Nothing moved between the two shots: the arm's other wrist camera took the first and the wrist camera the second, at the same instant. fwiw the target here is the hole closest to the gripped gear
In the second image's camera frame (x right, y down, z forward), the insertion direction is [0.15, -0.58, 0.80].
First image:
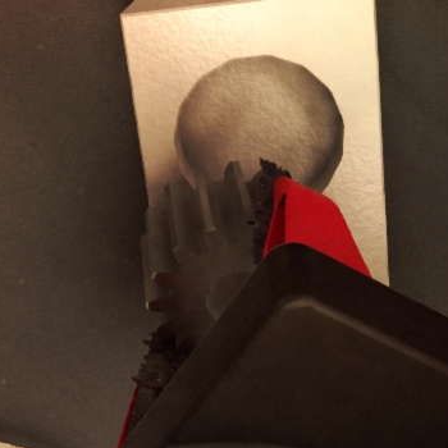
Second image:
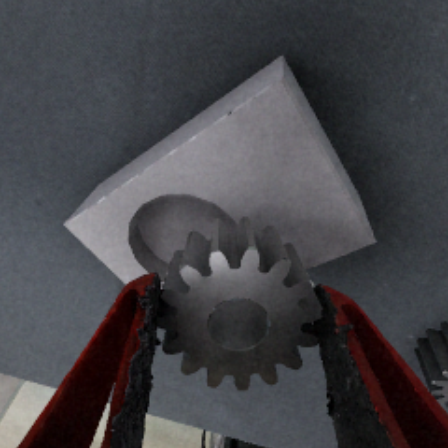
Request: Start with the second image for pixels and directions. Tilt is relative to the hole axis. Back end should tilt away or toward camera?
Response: away
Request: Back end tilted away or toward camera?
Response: toward
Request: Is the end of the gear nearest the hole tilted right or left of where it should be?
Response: left
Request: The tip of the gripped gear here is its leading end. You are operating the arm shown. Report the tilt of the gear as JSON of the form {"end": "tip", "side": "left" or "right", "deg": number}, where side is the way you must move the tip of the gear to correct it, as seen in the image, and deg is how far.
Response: {"end": "tip", "side": "right", "deg": 4}
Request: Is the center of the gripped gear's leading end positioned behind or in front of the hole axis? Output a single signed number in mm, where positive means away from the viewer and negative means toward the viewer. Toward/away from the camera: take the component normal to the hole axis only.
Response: -6.4
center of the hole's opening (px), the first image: [258, 139]
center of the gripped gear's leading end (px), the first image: [225, 232]
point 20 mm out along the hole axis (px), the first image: [257, 164]
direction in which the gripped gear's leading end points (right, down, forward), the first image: [-0.09, -0.59, 0.80]
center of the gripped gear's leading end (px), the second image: [234, 279]
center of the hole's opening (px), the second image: [185, 246]
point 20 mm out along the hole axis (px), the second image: [172, 283]
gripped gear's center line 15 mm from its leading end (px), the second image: [236, 304]
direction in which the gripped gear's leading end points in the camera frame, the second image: [0.02, -0.34, 0.94]
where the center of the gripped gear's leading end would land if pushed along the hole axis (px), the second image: [240, 246]
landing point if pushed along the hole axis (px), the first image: [228, 206]
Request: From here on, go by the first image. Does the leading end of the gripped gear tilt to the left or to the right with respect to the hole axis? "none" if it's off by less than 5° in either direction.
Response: left
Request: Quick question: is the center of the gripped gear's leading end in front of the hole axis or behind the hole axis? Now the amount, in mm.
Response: 19.3 mm behind
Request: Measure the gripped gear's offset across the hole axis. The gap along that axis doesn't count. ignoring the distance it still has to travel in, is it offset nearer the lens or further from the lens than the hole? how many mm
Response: further from the lens, 19.3 mm
